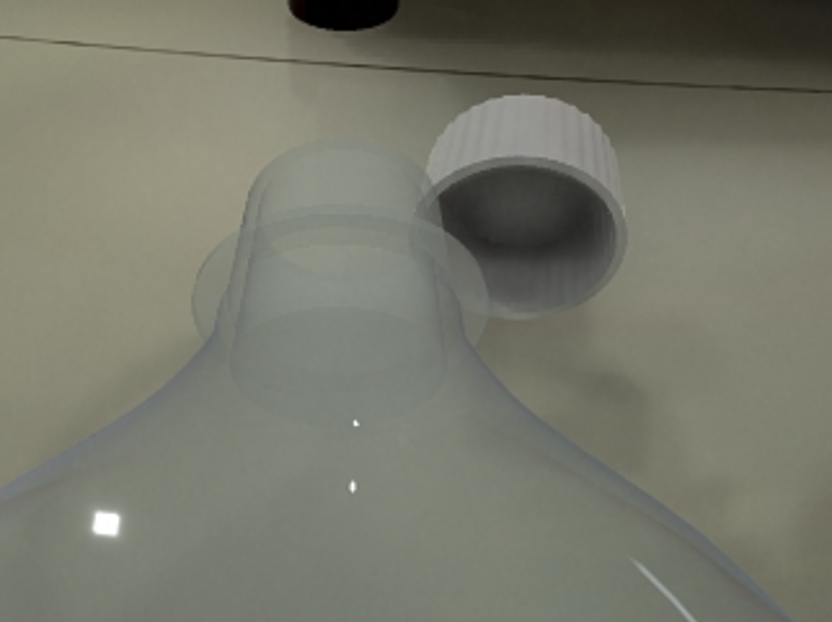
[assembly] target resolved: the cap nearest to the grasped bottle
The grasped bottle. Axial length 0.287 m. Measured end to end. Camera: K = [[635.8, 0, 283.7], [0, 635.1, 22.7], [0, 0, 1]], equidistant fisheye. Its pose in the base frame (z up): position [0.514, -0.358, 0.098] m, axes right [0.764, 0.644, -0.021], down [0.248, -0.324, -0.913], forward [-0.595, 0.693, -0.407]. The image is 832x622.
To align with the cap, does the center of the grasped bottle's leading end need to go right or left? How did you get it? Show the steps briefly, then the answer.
Leading end at (342, 217), cap at (517, 246)
Gap along the axis ≈ 4.9 mm
Pushed straight in, it lands at (352, 194)
Its miss has a component of 173.7 px left
Scale that way ≈ 7.39 px/mm
Offset = 173.7 / 7.39 = 23.5 mm
Answer: right

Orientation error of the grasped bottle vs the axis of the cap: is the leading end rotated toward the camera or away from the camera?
away

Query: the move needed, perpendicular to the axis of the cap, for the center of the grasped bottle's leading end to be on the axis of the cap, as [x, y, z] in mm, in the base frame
[21.9, 7.9, -4.3]

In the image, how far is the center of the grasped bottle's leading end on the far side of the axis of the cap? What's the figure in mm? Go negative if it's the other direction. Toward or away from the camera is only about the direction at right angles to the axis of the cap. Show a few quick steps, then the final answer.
Leading end at (342, 217), cap at (517, 246)
Gap along the axis ≈ 4.9 mm
Pushed straight in, it lands at (352, 194)
Its miss has a component of 15.4 px toward the camera
Scale that way ≈ 5.56 px/mm
Offset = 15.4 / 5.56 = 2.8 mm
Answer: -2.8

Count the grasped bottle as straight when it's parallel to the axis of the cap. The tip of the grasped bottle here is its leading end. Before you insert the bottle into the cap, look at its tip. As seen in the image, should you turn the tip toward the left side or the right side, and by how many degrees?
The right side, 15 degrees

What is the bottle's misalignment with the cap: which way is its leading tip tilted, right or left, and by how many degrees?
Left, 15 degrees

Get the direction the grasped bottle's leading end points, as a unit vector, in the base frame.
[-0.57, 0.82, -0.01]

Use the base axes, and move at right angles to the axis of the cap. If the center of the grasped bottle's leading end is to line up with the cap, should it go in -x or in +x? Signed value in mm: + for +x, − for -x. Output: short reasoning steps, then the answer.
Move right ≈ 23.5 mm, along [0.94, 0.34, -0.07]
Move away from the camera ≈ 2.8 mm, along [-0.06, -0.02, -1.00]
x: 23.5 × 0.94 + 2.8 × -0.06 = 21.9 mm
Answer: 21.9

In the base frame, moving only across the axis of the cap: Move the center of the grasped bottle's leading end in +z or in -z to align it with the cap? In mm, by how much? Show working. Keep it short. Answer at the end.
Move right ≈ 23.5 mm, along [0.94, 0.34, -0.07]
Move away from the camera ≈ 2.8 mm, along [-0.06, -0.02, -1.00]
z: 23.5 × -0.07 + 2.8 × -1.0 = -4.4 mm
Answer: 4.4 mm -z

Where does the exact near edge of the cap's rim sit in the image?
(544, 167)

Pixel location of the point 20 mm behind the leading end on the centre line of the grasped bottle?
(339, 337)

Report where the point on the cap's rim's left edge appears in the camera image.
(420, 226)

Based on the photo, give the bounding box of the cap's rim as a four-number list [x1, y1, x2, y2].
[418, 165, 616, 313]

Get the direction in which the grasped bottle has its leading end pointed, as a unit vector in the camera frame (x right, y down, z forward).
[0.09, -0.40, 0.91]

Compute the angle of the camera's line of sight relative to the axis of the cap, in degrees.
43

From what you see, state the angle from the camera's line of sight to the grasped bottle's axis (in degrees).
41

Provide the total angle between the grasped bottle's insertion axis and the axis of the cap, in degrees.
15
